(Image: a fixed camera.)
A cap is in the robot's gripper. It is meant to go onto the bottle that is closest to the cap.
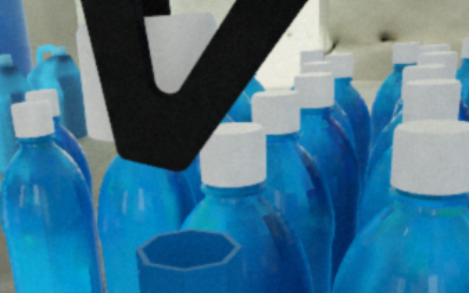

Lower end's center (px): (153, 127)
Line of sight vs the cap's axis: 79°
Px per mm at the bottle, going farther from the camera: 1.7
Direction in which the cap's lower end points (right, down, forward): [0.08, 0.94, 0.33]
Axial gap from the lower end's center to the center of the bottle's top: 28.6 mm
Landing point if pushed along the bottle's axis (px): (162, 240)
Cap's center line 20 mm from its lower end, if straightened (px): (145, 37)
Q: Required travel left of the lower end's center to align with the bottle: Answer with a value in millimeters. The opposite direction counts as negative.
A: -6.0
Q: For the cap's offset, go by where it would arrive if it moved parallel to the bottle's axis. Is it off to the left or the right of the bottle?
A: left
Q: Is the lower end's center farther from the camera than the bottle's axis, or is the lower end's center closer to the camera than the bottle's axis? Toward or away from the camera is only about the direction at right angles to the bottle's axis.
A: Farther
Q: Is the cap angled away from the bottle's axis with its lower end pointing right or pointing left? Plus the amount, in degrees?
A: Left, 1°
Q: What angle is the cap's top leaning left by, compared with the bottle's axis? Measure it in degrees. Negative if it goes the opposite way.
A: -1
